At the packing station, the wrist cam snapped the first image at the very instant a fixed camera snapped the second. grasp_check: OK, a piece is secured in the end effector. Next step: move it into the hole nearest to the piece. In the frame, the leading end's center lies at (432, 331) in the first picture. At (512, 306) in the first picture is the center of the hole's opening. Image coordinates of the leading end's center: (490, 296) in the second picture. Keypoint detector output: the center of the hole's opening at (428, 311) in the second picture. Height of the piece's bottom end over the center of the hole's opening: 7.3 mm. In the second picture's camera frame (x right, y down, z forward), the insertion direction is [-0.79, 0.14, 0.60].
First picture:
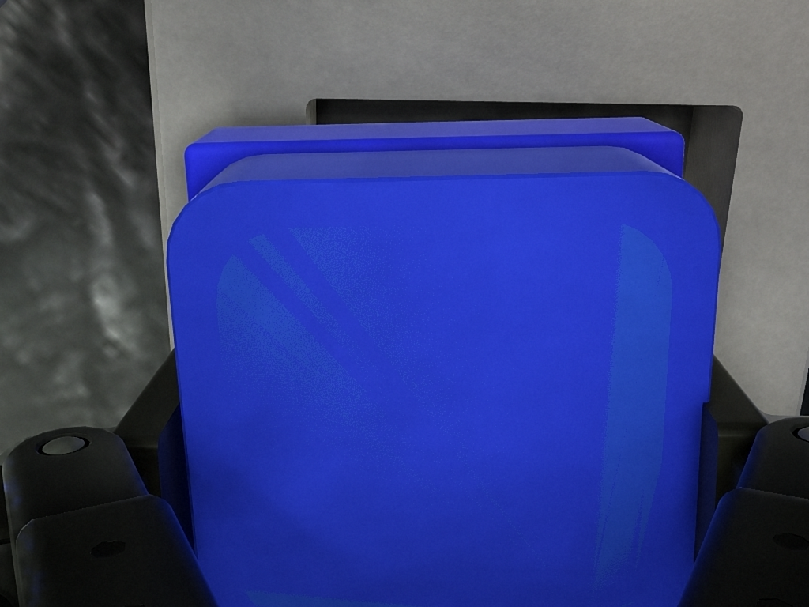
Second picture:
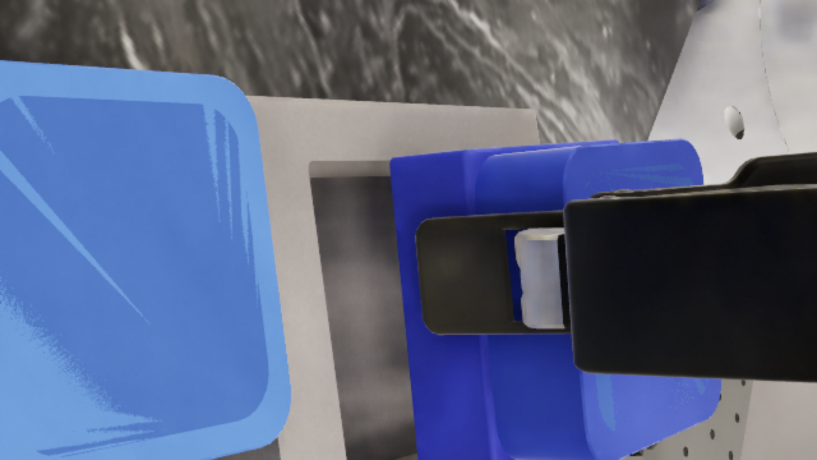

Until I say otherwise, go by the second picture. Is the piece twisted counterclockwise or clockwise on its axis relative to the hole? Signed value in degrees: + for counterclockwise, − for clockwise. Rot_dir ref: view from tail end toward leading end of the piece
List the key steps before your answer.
Across its leading end, its midline runs from (476, 151) to (503, 441)
Matched to the hole, that would run from (479, 151) to (500, 442)
So it's rolled about 2° counterclockwise
Final answer: 2
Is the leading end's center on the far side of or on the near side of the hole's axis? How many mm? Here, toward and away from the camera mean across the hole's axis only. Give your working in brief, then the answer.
The second picture: leading end at (490, 296), hole at (428, 311)
The first picture: leading end at (432, 331), hole at (512, 306)
Let g be the gap along the axis, d the offset away from the second picture's camera, and s the offset downward in the second picture
s ≈ -1.4 mm
In the second picture it looks 13.7 mm out along the axis: 0.8 g + 0.6 d = 13.7
In the first picture it looks -12.7 mm across the axis (right is positive): -0.93 d + 0.37 s = -12.7
Solving: g = 7.3 mm, d = 13.1 mm
Final answer: far side, 13.1 mm
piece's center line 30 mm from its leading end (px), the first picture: (442, 409)
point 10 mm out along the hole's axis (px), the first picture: (521, 331)
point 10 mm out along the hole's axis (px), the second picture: (466, 306)
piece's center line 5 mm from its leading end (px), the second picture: (509, 296)
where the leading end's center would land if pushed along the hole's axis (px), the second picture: (463, 300)
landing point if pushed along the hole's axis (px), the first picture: (430, 313)
